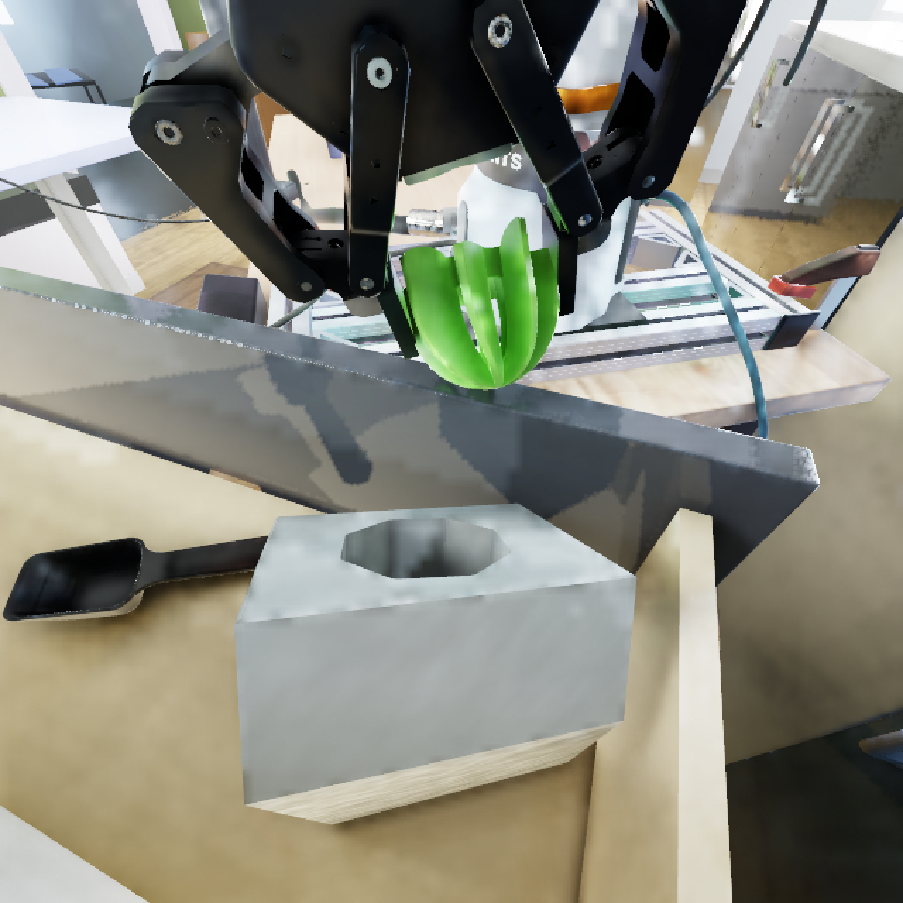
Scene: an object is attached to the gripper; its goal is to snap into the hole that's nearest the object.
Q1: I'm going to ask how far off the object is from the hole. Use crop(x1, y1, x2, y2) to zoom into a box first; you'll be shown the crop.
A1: crop(200, 140, 690, 630)
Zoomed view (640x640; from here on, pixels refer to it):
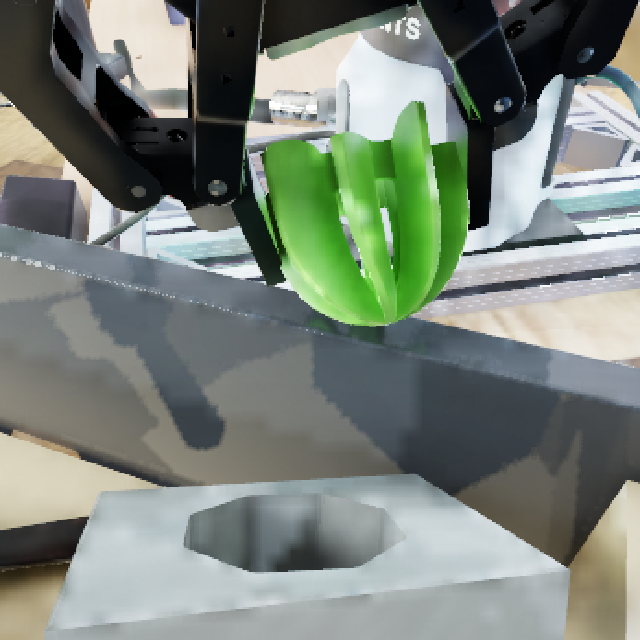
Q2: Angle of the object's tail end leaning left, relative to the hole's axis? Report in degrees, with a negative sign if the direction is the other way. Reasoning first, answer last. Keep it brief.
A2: Leading end at [388, 323]
50 mm back along its center line: [354, 156]
If it were straight, that would be at [395, 146]
The difference has a component of 40.2 px left
At about 3.47 px/mm, that's 40.2 / 3.47 = 11.6 mm
Its tail end leans asin(11.6 / 50) = 13° that way, so its leading end points right
Answer: +13
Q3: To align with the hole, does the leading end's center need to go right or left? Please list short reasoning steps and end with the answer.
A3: Leading end at [388, 323], hole at [293, 525]
Gap along the axis ≈ 54.4 mm
Pushed straight in, it lands at [381, 500]
Its miss has a component of 87.0 px right
Scale that way ≈ 3.45 px/mm
Offset = 87.0 / 3.45 = 25.2 mm
Answer: Left
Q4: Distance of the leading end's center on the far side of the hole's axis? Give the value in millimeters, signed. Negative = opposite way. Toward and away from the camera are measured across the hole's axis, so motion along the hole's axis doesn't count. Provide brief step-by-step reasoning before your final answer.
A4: Leading end at [388, 323], hole at [293, 525]
Gap along the axis ≈ 54.4 mm
Pushed straight in, it lands at [381, 500]
Its miss has a component of 28.1 px away from the camera
Scale that way ≈ 1.14 px/mm
Offset = 28.1 / 1.14 = 24.6 mm
Answer: +24.6
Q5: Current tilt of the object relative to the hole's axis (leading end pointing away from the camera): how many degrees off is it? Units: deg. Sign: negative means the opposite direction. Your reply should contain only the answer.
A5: -6
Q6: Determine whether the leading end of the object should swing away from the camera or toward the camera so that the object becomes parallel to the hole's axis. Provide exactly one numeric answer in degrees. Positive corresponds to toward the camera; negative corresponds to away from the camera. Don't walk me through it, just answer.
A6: -6
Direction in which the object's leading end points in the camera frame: [0.21, 0.98, 0.04]
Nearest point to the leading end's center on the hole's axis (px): [296, 321]
